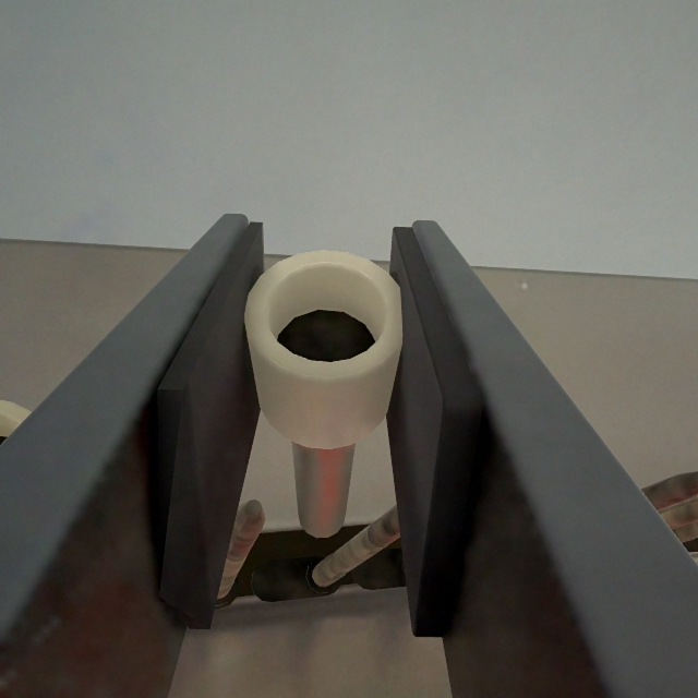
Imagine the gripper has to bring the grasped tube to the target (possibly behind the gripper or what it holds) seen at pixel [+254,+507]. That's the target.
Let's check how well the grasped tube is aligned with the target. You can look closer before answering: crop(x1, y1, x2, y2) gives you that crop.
crop(200, 430, 410, 640)
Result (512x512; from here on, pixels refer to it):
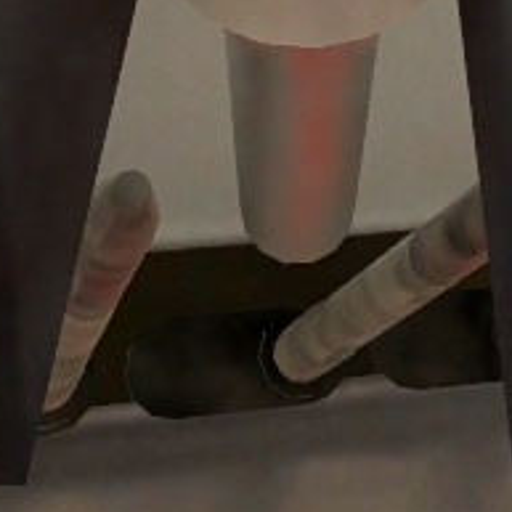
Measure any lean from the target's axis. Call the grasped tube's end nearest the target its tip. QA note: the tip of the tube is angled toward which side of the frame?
Right
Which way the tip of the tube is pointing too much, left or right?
It points too much to the right.
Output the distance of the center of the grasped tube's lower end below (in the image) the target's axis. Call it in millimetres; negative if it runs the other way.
2
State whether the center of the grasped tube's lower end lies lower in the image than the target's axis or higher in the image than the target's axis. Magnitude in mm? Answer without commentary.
2 mm lower
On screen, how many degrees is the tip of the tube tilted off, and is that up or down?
3°, down
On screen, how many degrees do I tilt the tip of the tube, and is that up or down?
3°, up
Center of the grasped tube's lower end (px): [297, 205]
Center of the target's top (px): [132, 188]
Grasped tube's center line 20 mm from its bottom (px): [299, 139]
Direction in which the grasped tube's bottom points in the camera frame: [-0.05, 0.55, 0.83]
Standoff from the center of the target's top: 5 mm
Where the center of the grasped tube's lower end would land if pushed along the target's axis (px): [288, 216]
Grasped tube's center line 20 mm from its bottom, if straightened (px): [344, 152]
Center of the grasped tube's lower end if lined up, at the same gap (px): [138, 176]
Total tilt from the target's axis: 13°
